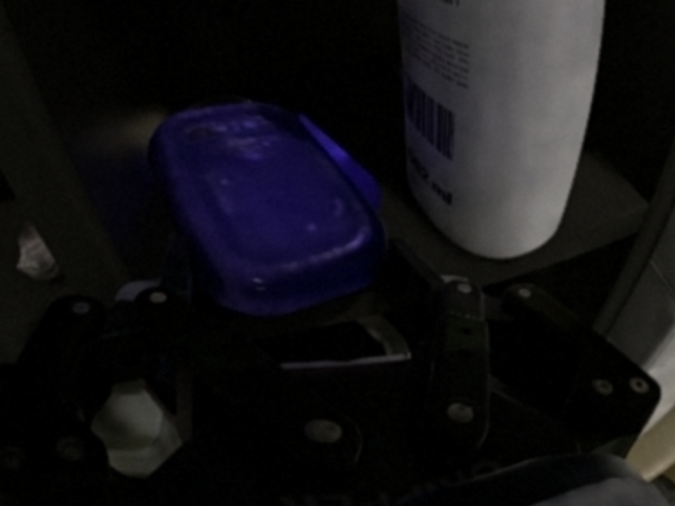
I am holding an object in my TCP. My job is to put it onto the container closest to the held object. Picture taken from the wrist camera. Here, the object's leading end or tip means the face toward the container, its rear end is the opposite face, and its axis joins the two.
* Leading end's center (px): (257, 193)
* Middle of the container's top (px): (267, 171)
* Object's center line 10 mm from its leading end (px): (260, 173)
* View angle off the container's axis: 53 degrees
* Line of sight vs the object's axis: 49 degrees
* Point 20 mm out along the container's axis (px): (259, 135)
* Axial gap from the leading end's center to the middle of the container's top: 14.5 mm
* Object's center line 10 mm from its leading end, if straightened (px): (252, 172)
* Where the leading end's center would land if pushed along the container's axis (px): (264, 220)

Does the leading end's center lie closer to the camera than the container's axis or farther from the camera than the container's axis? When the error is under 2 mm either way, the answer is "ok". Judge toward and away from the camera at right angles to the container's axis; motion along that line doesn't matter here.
Closer

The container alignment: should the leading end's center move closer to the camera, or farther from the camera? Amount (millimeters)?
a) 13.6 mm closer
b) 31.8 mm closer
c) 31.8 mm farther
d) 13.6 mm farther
c

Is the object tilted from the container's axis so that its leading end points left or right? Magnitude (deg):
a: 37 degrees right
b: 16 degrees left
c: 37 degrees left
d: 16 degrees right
b

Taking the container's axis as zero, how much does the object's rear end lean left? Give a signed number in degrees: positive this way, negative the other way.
-16

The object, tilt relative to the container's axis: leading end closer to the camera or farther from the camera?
Farther

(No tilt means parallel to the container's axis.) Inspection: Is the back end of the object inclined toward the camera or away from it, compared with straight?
The back end is inclined 4° toward the camera.
